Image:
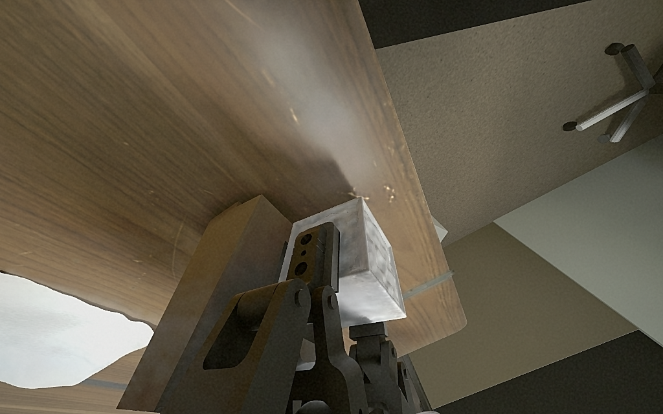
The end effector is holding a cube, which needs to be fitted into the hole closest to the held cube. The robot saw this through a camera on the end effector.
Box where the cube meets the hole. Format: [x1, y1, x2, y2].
[240, 180, 450, 390]
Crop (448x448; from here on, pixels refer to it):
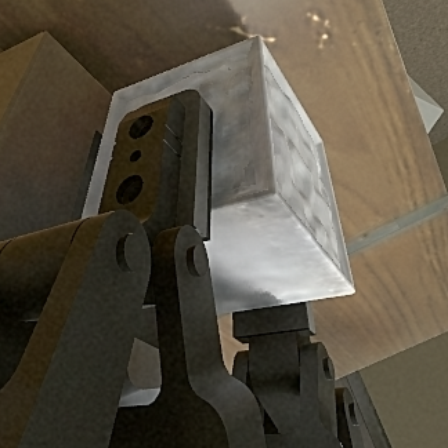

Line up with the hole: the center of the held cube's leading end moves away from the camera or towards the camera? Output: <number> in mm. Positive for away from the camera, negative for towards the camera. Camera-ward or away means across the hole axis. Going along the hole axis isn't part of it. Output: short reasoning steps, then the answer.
Leading end at (148, 202), hole at (131, 238)
Gap along the axis ≈ 12.3 mm
Pushed straight in, it lands at (117, 210)
Its miss has a component of 8.8 px towards the camera
Scale that way ≈ 1.89 px/mm
Offset = 8.8 / 1.89 = 4.7 mm
Final answer: 4.7

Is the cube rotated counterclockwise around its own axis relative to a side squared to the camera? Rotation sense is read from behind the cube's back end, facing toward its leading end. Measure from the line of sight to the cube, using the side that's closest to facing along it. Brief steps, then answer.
Across its leading end, its midline runs from (136, 287) to (158, 138)
Square to the camera, that would run from (167, 288) to (132, 124)
So it's rolled about 36° clockwise
Final answer: no

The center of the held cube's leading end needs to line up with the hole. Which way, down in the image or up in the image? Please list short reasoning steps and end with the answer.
Leading end at (148, 202), hole at (131, 238)
Gap along the axis ≈ 12.3 mm
Pushed straight in, it lands at (117, 210)
Its miss has a component of 30.7 px up in the image
Scale that way ≈ 3.23 px/mm
Offset = 30.7 / 3.23 = 9.5 mm
Final answer: down

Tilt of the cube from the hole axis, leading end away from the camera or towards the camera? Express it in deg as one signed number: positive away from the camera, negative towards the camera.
-1

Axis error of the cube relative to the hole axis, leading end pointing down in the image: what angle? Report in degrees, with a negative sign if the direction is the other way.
0
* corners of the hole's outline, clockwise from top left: (95, 129), (181, 204), (168, 354), (48, 294)
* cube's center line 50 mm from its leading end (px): (300, 162)
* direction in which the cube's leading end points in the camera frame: [-0.86, 0.34, 0.37]
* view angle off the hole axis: 54°
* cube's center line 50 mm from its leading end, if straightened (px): (299, 162)
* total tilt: 1°
